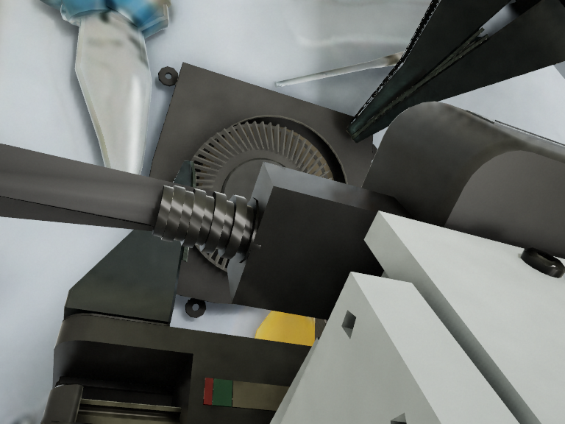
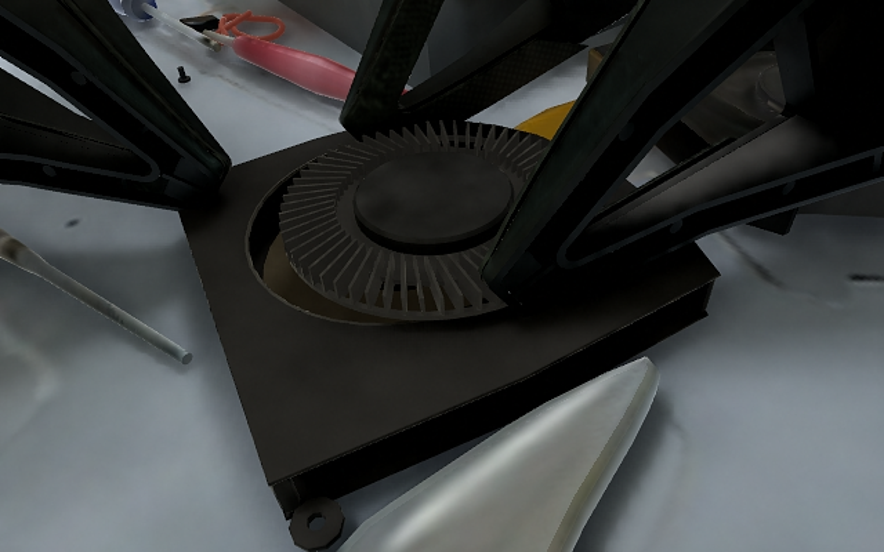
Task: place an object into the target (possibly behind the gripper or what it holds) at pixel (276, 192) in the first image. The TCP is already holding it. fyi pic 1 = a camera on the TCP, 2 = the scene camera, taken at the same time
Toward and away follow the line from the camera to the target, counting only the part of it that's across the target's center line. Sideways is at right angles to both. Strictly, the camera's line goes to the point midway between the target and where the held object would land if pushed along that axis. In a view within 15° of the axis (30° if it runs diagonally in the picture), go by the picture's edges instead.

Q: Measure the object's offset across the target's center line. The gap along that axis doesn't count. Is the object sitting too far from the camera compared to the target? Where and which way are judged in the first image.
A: No
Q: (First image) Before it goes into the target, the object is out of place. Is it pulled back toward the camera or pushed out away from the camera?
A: Pulled back
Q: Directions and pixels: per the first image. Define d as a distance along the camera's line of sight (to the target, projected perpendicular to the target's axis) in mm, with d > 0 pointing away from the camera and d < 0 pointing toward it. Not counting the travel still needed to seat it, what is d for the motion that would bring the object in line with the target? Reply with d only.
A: 8
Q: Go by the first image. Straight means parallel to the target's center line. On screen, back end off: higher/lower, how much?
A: Lower, 2°
